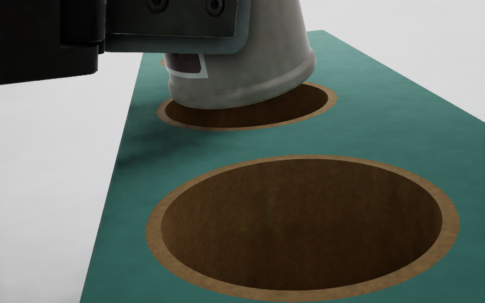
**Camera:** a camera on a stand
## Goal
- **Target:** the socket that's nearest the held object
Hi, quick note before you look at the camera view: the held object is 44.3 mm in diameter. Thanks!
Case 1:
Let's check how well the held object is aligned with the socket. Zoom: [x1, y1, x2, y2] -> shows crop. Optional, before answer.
[110, 0, 400, 290]
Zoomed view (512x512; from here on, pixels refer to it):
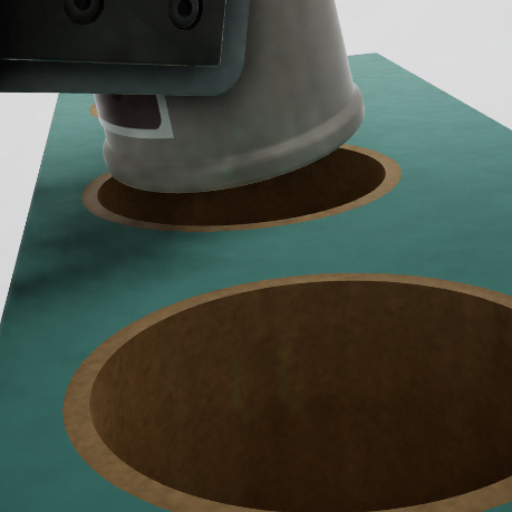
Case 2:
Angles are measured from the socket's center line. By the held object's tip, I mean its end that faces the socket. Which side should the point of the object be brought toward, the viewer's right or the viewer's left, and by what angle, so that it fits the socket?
The viewer's left, 7°
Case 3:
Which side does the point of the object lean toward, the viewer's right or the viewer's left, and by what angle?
The viewer's right, 7°
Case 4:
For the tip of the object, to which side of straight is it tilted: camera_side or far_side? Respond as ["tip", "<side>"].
["tip", "far_side"]
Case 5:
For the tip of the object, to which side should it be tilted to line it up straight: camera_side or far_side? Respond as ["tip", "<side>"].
["tip", "camera_side"]
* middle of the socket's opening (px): (240, 179)
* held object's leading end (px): (235, 139)
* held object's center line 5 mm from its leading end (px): (229, 111)
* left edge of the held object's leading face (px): (107, 164)
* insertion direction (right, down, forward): [0.08, 0.93, 0.35]
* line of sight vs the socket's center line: 74°
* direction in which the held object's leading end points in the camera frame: [0.20, 0.87, 0.45]
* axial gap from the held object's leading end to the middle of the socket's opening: 6.9 mm
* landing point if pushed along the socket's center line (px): (238, 178)
